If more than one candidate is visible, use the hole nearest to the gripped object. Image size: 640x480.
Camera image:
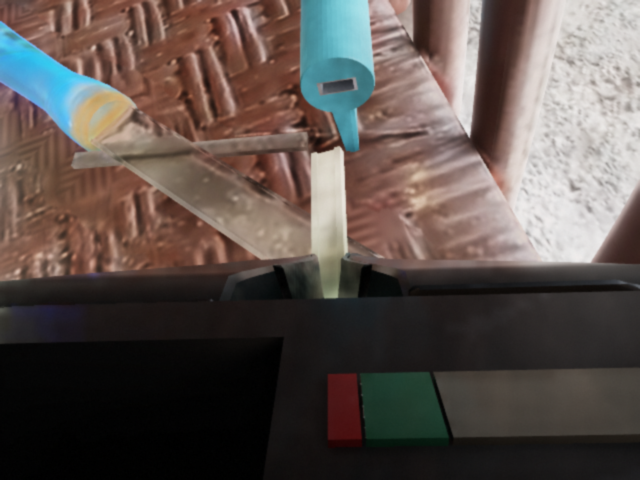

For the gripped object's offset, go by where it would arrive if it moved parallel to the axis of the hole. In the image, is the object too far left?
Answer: Yes
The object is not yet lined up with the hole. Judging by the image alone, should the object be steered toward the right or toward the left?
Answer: Toward the right
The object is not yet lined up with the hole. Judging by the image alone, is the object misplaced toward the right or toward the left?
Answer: Toward the left
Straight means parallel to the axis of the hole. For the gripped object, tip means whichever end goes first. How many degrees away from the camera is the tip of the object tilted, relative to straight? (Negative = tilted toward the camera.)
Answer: -2°
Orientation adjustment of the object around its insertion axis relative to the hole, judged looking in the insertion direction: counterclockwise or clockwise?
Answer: clockwise
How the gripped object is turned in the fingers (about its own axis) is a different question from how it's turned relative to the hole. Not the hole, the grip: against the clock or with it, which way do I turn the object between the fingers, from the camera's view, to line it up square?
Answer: with
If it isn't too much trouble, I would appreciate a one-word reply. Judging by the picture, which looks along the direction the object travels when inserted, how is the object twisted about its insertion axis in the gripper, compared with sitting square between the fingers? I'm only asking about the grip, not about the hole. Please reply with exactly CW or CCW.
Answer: CCW
